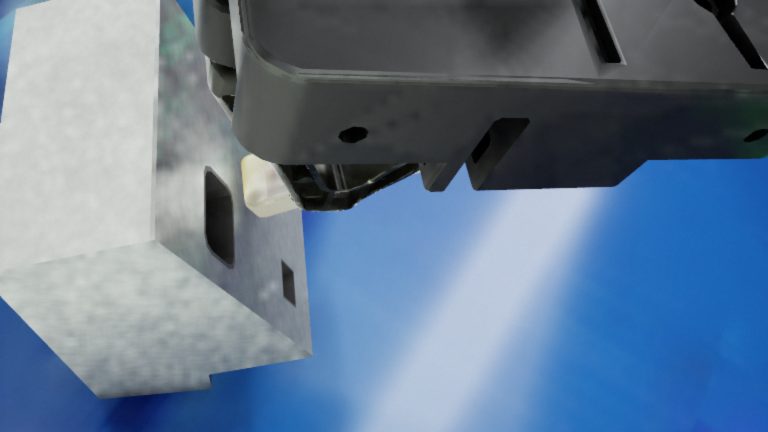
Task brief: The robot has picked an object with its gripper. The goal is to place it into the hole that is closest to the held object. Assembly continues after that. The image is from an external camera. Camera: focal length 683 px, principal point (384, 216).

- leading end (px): (248, 189)
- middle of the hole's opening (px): (219, 217)
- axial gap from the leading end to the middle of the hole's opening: 3.1 mm
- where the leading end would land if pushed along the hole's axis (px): (236, 191)
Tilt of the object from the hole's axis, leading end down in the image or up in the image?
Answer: down
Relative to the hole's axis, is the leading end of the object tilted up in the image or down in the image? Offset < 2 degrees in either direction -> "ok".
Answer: down
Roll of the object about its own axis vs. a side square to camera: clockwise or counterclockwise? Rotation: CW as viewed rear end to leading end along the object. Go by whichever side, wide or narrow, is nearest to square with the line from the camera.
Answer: clockwise
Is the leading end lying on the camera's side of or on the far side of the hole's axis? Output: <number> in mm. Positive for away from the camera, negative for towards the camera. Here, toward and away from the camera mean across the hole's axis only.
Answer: 14.5
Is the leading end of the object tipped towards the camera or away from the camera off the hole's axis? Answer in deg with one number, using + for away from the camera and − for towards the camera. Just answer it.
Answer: 2.5
